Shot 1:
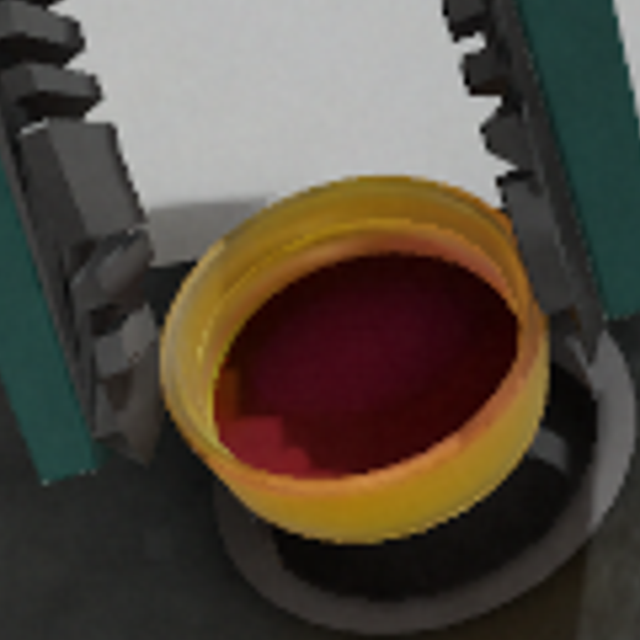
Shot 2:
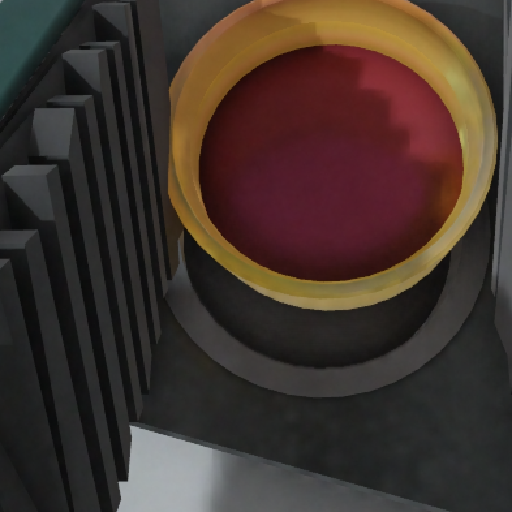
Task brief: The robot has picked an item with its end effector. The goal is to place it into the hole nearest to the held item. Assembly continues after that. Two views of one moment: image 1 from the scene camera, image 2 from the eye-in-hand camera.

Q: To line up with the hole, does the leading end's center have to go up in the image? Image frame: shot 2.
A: No

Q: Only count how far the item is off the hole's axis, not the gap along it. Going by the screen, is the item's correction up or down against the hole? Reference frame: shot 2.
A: The correction is down on the screen.

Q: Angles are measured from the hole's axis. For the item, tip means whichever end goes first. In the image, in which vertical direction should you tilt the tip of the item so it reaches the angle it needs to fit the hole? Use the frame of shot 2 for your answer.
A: Up

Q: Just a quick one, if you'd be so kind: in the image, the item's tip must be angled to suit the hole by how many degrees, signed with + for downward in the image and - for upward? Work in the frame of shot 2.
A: -4.0°

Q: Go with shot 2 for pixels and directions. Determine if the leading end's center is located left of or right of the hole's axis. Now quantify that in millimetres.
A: 0.2 mm right

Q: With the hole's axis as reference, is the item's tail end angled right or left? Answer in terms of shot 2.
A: Left

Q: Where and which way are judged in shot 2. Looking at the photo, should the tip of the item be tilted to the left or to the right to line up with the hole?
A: To the left.

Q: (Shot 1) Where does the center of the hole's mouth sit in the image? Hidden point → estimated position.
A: [411, 445]

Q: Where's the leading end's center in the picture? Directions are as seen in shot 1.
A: [372, 400]

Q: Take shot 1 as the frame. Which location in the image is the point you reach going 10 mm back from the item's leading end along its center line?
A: [342, 327]

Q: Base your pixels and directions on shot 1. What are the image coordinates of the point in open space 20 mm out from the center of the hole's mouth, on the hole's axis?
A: [323, 298]

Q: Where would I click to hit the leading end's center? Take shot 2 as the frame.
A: [332, 176]

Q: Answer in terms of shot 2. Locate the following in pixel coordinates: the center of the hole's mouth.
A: [322, 225]

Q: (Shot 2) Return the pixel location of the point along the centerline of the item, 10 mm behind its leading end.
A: [327, 133]

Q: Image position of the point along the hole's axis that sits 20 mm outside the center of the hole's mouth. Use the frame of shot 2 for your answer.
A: [338, 168]

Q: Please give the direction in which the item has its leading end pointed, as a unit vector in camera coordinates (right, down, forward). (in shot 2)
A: [0.01, 0.27, 0.96]

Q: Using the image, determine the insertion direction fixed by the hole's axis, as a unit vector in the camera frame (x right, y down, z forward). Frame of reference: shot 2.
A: [-0.09, 0.20, 0.98]

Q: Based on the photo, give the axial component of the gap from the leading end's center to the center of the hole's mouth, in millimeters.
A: 9.8

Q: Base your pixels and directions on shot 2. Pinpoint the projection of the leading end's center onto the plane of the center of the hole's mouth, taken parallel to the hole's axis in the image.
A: [324, 203]

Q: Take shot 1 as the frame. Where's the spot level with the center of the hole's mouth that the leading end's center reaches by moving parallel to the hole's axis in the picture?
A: [413, 468]

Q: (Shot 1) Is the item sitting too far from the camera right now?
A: No

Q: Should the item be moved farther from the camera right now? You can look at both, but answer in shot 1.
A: Yes
